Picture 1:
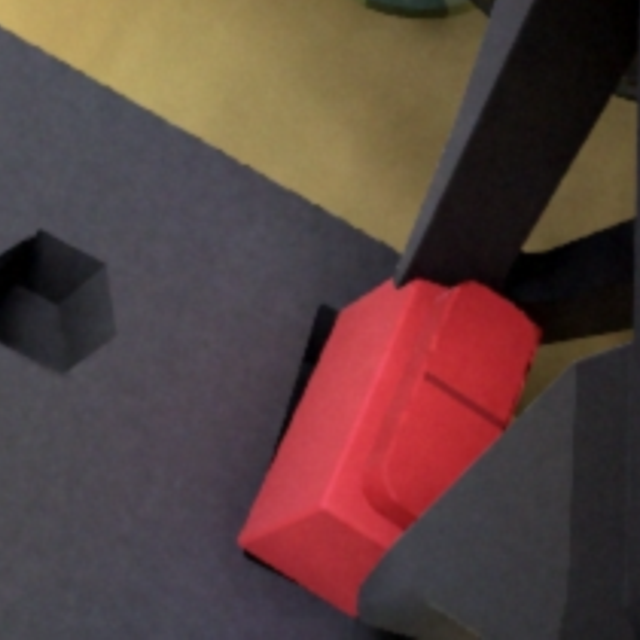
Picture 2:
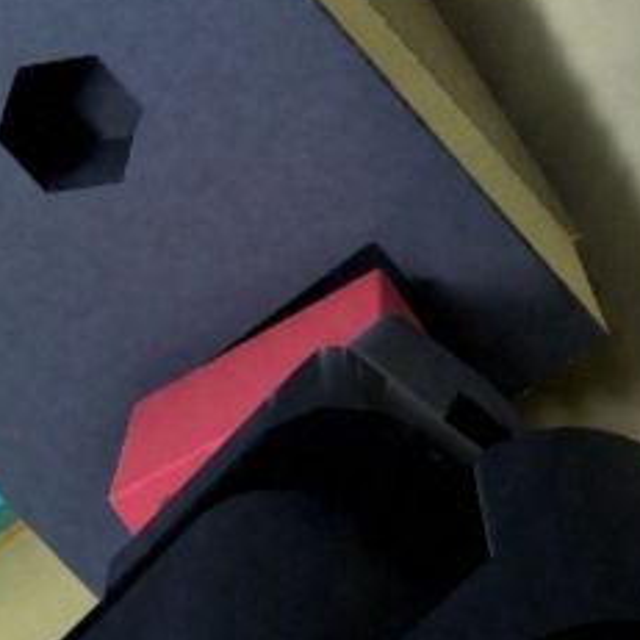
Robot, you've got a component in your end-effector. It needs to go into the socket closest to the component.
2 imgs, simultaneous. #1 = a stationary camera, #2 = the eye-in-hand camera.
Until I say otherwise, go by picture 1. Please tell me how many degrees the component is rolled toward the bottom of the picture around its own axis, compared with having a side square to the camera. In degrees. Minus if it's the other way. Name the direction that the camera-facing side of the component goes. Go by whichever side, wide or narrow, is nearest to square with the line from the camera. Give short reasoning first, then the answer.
Across its leading end, its midline runs from (291, 420) to (405, 494)
Square to the camera, that would run from (316, 394) to (380, 522)
So it's rolled about 36° toward the bottom of the picture
=> 36

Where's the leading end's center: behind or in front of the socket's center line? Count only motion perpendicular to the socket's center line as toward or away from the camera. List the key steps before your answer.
Picture 1: leading end at (348, 457), socket at (344, 454)
Picture 2: leading end at (293, 394), socket at (303, 382)
Let g be the gap along the axis, d the offset away from picture 1's camera, and s the offset downward in picture 1
s ≈ 0.5 mm
In picture 1 it looks 0.3 mm out along the axis: 0.57 g + 0.82 d = 0.3
In picture 2 it looks -1.1 mm across the axis (right is positive): 1.0 d - 0.08 s = -1.1
Solving: g = 2.1 mm, d = -1.1 mm
=> in front

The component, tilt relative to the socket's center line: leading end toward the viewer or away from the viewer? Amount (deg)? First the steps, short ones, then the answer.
If it were straight, the component would be seen about 35° from end-on
It's seen about 32° from end-on
Its tail end leans 35 - 32 = 3° toward the viewer, so its leading end points away from the viewer
=> away, 3°

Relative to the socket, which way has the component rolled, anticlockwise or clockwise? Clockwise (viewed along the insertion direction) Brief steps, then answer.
Across its leading end, its midline runs from (291, 420) to (405, 494)
Matched to the socket, that would run from (288, 427) to (407, 487)
So it's rolled about 6° clockwise
=> clockwise

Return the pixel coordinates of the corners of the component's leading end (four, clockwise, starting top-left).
(341, 308), (450, 379), (355, 619), (235, 544)

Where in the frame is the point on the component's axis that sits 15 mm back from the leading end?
(417, 423)

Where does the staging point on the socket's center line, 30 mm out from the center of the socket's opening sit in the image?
(503, 380)

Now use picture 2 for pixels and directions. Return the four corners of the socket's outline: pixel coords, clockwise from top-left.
(140, 411), (373, 239), (472, 351), (237, 516)

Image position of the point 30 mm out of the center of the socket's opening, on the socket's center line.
(306, 541)

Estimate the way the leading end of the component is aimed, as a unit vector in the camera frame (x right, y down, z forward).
[0.15, -0.26, 0.95]

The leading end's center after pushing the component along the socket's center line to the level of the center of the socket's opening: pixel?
(293, 385)

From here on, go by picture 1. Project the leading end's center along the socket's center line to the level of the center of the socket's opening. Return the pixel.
(339, 462)

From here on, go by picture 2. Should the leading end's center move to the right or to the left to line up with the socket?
right

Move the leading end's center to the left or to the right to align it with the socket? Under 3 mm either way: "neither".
neither
